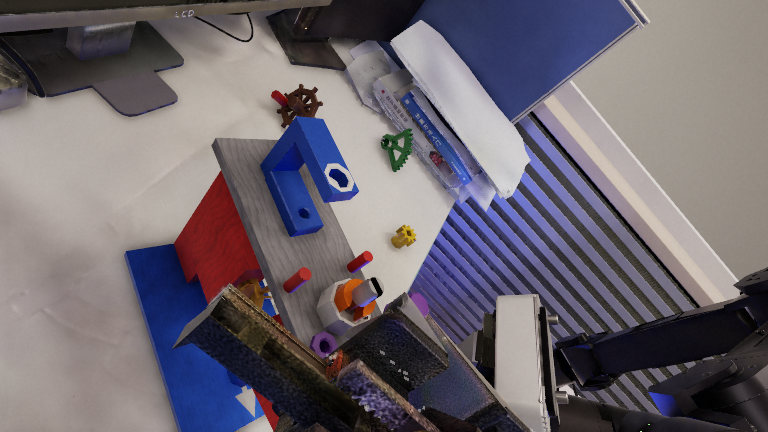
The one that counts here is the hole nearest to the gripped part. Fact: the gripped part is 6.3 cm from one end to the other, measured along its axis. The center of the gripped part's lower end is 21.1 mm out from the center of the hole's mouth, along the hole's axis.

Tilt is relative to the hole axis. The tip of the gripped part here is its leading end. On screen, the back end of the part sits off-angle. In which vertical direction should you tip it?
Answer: Up

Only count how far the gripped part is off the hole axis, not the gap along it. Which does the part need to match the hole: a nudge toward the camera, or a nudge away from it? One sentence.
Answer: It needs a nudge toward the camera.

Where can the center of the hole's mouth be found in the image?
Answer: (325, 345)

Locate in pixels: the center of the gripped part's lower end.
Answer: (347, 335)

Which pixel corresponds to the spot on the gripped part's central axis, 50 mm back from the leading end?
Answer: (402, 312)

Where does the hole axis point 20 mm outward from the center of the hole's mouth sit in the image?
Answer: (342, 336)

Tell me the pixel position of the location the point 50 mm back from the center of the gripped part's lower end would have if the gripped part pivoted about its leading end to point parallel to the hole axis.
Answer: (399, 307)

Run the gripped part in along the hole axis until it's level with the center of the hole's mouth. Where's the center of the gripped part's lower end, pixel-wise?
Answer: (328, 345)
